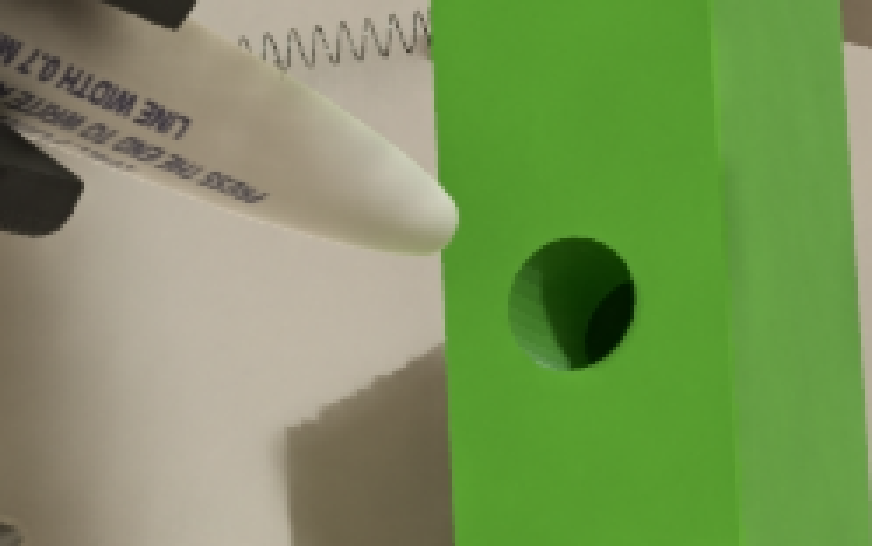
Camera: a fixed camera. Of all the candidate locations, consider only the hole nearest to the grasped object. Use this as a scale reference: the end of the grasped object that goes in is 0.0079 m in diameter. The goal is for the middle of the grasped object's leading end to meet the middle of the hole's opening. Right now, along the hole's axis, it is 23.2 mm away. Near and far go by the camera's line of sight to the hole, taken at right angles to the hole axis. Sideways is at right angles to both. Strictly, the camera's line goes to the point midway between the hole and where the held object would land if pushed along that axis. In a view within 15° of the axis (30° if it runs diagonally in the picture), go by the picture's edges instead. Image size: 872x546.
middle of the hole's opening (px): (571, 303)
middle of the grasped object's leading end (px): (428, 222)
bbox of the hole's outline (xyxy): [507, 236, 635, 370]
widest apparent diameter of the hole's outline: 137 px
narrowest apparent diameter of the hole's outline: 124 px
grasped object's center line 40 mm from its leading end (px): (107, 72)
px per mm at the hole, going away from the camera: 13.0
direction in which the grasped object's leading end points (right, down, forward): [0.51, 0.10, 0.86]
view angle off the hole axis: 23°
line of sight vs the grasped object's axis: 29°
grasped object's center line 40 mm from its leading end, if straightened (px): (137, 78)
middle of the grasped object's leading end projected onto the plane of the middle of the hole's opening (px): (555, 285)
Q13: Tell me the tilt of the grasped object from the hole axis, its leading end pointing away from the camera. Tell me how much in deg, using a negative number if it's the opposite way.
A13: -3
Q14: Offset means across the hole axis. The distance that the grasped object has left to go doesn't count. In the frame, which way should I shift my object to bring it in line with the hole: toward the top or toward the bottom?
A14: bottom
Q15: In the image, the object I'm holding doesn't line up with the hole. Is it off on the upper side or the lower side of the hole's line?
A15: upper
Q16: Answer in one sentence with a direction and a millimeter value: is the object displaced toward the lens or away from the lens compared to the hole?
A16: It is displaced 1.7 mm away from the lens.
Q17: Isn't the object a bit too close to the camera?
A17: No
